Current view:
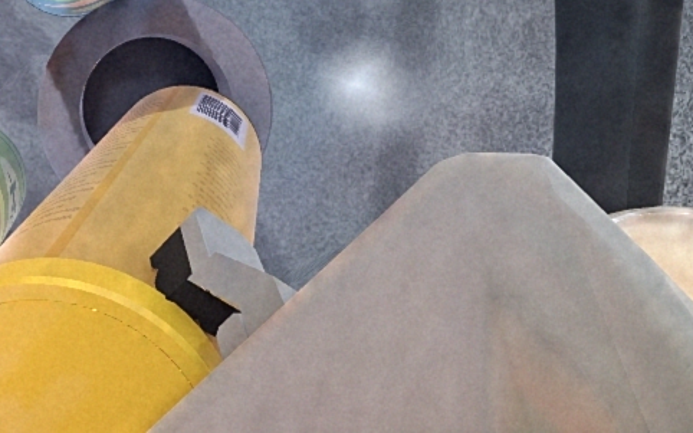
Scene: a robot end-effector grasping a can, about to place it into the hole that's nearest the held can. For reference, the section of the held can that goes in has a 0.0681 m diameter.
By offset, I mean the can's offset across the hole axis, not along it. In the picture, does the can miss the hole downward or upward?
It misses downward in the picture.
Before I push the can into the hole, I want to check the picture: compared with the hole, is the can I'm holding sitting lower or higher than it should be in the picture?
lower
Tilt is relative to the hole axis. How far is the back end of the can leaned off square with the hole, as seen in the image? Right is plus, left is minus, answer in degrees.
-14°
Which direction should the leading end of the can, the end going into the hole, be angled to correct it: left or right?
left
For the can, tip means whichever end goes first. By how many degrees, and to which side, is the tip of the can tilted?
14° to the right
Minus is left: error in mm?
12.4 mm
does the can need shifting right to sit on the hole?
no
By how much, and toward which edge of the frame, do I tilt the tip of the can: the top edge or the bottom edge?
9° toward the bottom edge
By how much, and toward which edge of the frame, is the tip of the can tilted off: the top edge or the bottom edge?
9° toward the top edge
